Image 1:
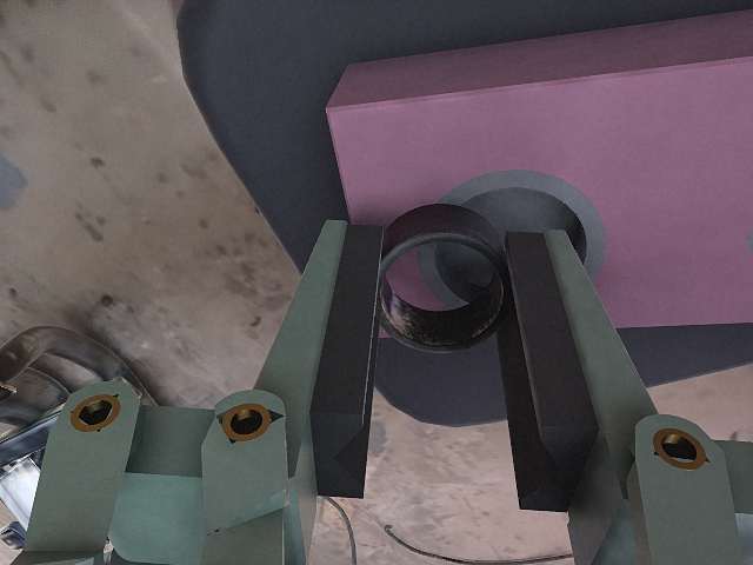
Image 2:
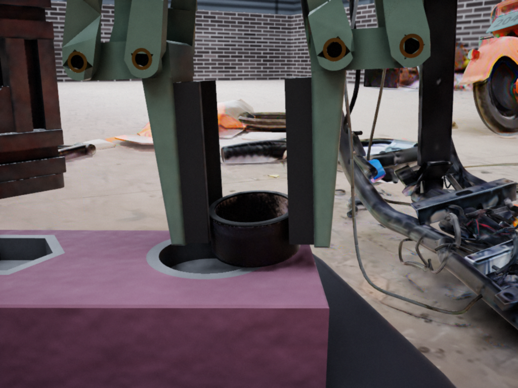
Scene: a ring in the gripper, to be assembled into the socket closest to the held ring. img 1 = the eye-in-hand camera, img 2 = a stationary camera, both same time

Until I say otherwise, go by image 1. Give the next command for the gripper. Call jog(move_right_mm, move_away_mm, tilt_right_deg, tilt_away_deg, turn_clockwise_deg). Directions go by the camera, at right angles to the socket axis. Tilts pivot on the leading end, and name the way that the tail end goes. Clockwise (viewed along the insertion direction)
jog(15.6, -0.1, -4, 7, 0)

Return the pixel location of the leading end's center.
(439, 264)

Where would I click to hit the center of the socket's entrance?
(508, 254)

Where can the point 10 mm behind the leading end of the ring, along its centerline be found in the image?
(440, 286)

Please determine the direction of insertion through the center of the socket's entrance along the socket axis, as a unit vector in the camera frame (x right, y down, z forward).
[0.12, -0.60, 0.79]

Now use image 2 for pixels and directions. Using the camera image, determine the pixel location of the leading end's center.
(256, 245)

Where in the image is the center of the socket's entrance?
(209, 253)

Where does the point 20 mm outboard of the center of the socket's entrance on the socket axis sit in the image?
(208, 196)

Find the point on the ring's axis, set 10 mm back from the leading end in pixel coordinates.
(254, 218)

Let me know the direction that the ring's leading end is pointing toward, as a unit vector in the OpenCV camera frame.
[0.07, 0.93, 0.37]

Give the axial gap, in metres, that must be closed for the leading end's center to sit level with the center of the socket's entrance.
0.0031 m

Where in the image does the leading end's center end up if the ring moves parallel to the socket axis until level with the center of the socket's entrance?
(256, 254)

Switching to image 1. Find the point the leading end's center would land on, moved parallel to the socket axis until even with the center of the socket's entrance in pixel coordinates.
(439, 256)

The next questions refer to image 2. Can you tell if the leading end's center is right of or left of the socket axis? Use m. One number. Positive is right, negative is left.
0.0156

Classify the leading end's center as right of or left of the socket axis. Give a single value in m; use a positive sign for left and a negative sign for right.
-0.0156
